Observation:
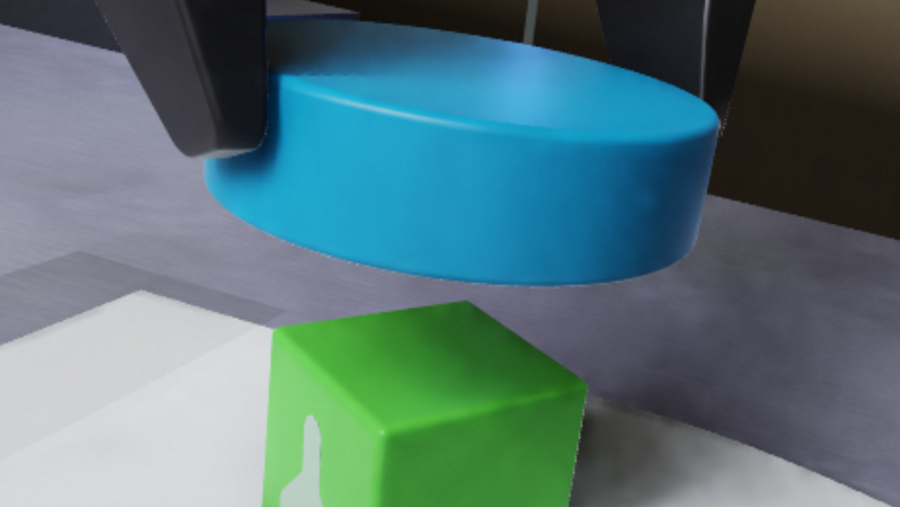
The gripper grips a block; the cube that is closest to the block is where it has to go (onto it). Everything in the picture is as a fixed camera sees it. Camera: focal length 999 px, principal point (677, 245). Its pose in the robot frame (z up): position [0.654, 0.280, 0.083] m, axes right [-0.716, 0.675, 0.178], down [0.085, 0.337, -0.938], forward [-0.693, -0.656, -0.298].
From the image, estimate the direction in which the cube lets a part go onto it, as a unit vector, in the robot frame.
[0.00, 0.00, -1.00]

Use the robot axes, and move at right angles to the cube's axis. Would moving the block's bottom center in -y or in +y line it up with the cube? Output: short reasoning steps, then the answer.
Move right ≈ -1.5 mm, along [-0.84, 0.55, 0.00]
Move away from the camera ≈ 1.7 mm, along [-0.55, -0.84, 0.00]
y: -1.5 × 0.55 + 1.7 × -0.84 = -2.3 mm
Answer: -y

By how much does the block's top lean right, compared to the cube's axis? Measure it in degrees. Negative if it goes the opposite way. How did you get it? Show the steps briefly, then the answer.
Bottom at (464, 198)
10 mm back along its center line: (475, 109)
If it were straight, that would be at (474, 109)
The difference has a component of 1.2 px right
At about 9.63 px/mm, that's 1.2 / 9.63 = 0.1 mm
Its top leans asin(0.1 / 10) = 1° that way, so its bottom points left
Answer: +1

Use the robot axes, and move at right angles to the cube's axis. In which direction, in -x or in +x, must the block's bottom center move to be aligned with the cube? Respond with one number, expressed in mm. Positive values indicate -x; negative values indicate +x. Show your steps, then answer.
Move right ≈ -1.5 mm, along [-0.84, 0.55, 0.00]
Move away from the camera ≈ 1.7 mm, along [-0.55, -0.84, 0.00]
x: -1.5 × -0.84 + 1.7 × -0.55 = 0.3 mm
Answer: -0.3

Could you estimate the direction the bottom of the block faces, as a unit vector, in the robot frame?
[0.01, -0.01, -1.00]

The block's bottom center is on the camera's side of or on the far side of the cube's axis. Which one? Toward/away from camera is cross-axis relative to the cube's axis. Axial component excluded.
Camera's side

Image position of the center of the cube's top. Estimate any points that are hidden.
(431, 354)

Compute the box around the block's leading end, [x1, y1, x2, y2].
[203, 135, 694, 290]

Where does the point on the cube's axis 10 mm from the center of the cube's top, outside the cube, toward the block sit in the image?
(441, 274)

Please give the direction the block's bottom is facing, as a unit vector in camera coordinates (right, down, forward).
[-0.19, 0.94, 0.30]

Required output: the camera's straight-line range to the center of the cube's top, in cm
12.0 cm

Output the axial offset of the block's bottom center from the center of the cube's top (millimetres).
19.7 mm

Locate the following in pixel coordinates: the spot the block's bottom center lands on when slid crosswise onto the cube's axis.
(450, 192)

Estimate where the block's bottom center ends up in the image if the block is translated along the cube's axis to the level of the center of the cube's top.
(444, 361)

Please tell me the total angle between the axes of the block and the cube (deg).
1°
